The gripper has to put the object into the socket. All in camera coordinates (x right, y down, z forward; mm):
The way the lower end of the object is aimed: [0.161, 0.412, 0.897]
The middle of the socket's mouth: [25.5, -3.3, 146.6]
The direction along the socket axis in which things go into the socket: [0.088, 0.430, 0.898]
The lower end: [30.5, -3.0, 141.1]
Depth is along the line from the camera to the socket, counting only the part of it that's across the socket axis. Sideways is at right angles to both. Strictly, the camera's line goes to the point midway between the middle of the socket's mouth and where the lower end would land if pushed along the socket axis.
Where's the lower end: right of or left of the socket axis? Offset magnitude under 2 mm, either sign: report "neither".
right
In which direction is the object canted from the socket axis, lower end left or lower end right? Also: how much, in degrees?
right, 4°
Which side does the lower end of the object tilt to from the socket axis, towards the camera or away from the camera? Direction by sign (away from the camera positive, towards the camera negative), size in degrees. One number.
2
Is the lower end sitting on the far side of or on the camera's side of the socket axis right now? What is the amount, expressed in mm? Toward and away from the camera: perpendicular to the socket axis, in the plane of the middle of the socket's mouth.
camera's side, 1.2 mm
